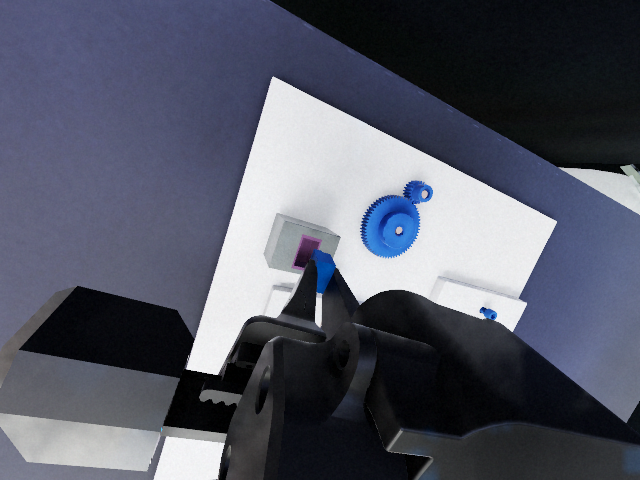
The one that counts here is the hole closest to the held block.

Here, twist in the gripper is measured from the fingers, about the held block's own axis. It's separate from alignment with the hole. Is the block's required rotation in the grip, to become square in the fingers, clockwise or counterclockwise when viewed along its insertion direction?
Clockwise
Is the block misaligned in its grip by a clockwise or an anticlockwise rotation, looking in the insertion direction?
Anticlockwise
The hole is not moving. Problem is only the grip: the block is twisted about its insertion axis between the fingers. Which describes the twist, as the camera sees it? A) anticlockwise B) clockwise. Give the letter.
A
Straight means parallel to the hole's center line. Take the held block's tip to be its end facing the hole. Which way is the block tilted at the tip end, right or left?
Right
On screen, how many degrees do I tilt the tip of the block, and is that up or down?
4.3°, down
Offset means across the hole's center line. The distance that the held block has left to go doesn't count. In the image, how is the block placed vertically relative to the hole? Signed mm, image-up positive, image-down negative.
+2 mm
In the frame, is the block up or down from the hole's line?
It's up from the line in the frame.
